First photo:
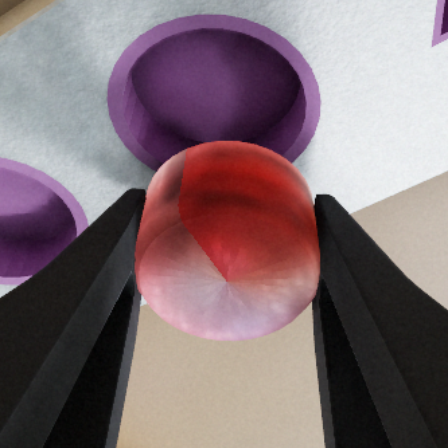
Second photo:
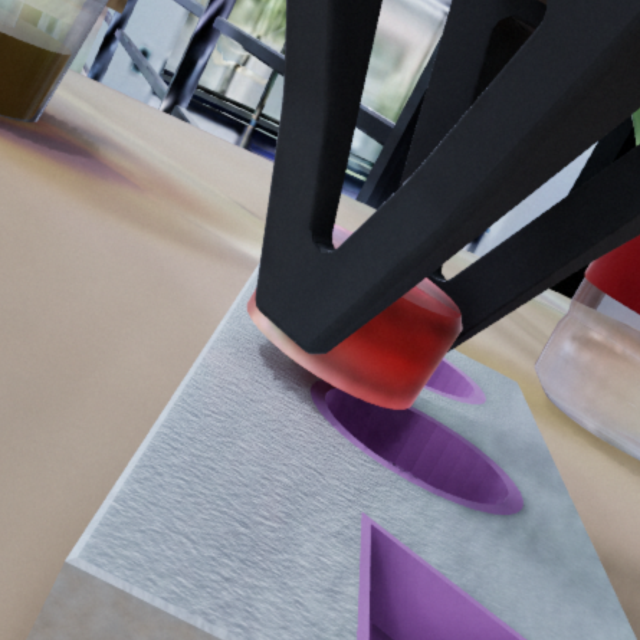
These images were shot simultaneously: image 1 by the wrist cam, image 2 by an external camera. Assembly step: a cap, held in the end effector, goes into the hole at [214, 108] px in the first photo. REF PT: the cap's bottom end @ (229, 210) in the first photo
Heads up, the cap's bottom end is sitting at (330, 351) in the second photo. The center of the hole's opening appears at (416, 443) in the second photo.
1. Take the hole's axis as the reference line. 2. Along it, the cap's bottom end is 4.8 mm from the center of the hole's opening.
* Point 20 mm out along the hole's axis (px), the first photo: (209, 188)
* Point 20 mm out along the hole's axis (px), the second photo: (477, 337)
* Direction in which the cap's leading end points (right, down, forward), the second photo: [-0.51, 0.82, 0.28]
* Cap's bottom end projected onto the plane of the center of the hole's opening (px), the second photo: (317, 375)
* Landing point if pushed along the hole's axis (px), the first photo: (230, 192)
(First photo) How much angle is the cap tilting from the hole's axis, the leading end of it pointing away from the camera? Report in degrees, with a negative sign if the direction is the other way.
4
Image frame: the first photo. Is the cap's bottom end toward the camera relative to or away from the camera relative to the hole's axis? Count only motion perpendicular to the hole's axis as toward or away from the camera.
Away
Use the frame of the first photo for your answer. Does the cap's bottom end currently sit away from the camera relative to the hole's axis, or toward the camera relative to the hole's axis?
Away
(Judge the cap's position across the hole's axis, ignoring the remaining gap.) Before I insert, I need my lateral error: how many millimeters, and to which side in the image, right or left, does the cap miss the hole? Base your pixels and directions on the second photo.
20 mm, left
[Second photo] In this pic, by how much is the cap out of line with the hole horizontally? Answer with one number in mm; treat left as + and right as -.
+20 mm
